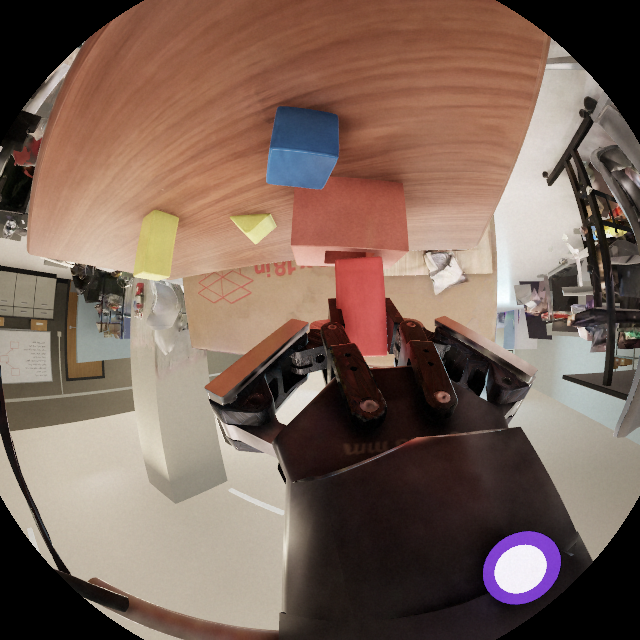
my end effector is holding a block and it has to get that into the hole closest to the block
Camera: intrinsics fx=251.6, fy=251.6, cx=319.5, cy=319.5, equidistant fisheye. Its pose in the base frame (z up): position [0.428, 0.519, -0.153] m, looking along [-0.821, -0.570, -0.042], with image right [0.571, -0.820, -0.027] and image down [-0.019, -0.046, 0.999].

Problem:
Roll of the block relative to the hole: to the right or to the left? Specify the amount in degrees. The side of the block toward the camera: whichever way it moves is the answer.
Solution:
13 degrees left

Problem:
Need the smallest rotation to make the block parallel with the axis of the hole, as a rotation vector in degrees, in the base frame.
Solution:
[-2, -2, 0]

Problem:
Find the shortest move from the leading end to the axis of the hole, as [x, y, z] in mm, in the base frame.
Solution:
[-12.5, -0.3, 0.0]

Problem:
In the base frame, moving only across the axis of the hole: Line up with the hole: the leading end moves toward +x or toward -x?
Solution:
-x

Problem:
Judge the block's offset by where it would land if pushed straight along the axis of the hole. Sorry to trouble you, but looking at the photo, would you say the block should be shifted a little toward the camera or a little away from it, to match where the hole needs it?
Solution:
away

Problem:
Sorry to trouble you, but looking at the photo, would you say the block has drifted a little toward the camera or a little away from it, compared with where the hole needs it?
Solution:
toward

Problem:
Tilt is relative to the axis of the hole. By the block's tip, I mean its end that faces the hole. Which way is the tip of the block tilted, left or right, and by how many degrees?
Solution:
Left, 3 degrees

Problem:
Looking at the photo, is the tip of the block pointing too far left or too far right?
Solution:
It's pointing too far left.

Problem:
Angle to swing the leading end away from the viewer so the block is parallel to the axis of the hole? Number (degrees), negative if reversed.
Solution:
0

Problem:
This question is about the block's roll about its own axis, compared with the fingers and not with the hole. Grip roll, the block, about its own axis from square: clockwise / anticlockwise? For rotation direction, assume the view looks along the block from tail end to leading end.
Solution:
anticlockwise

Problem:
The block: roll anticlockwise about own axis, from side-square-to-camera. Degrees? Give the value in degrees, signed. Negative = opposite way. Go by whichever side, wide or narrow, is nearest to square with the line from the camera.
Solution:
+3
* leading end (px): [359, 263]
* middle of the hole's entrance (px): [347, 258]
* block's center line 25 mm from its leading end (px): [361, 300]
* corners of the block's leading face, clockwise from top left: [334, 258], [382, 255], [381, 267], [340, 269]
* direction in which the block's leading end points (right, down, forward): [-0.03, -1.00, 0.05]
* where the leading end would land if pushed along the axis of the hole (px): [359, 254]
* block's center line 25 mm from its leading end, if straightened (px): [359, 300]
